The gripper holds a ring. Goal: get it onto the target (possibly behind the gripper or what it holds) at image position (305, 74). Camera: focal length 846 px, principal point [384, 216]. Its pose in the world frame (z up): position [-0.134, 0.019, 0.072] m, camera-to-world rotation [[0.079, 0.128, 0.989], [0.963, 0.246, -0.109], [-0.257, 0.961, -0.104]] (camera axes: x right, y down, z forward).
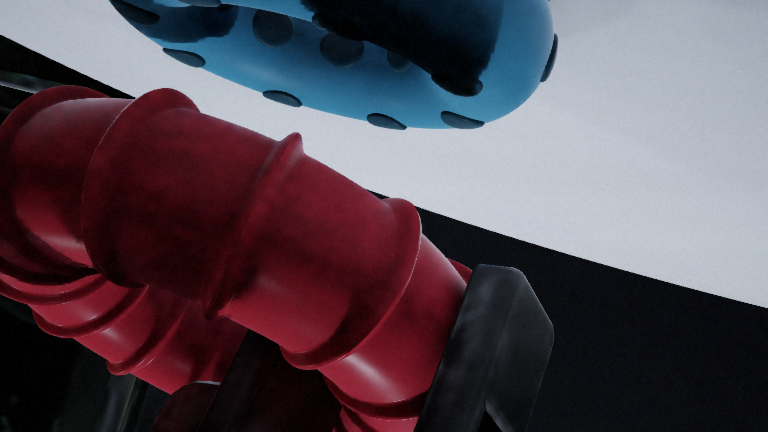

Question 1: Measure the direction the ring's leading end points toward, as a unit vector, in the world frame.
[0.37, 0.10, -0.92]
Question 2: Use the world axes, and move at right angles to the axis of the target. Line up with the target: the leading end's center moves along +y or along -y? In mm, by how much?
5.7 mm -y
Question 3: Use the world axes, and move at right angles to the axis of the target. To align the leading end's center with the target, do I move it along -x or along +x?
+x
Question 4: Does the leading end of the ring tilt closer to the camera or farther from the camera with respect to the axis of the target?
farther
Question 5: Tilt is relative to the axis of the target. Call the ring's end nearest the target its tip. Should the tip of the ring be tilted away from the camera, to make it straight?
No
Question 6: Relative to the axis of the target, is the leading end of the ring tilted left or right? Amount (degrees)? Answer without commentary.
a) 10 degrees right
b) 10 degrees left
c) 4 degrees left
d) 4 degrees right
a
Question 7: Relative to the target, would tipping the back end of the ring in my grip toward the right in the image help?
Yes
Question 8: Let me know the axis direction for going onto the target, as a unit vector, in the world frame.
[0.00, 0.00, -1.00]
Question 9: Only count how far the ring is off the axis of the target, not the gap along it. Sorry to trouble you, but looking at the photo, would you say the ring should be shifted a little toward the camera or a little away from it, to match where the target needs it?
away
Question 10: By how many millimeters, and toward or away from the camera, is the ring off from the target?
19.7 mm toward the camera.
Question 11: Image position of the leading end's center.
[266, 233]
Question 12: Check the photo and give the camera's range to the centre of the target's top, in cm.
18.1 cm
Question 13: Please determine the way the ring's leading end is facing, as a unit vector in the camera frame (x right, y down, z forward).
[0.36, -0.82, 0.45]
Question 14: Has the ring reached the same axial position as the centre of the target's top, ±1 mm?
no
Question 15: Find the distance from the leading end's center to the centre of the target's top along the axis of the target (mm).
35.3
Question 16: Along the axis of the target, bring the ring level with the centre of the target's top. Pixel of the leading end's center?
[317, 51]
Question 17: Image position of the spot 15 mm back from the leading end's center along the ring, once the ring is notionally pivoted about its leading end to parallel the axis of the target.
[243, 313]
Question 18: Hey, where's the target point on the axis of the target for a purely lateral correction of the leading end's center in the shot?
[259, 236]
